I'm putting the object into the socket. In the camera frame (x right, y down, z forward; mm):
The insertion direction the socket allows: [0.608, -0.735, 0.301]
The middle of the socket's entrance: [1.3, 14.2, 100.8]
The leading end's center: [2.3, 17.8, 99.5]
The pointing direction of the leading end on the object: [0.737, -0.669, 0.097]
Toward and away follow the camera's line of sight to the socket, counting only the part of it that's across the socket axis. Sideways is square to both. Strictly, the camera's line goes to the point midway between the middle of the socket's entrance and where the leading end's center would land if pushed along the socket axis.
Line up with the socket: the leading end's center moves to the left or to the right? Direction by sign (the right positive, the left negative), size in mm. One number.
-3.1
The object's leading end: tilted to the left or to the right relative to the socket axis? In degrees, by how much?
9° right
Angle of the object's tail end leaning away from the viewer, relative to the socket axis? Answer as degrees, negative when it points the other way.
11
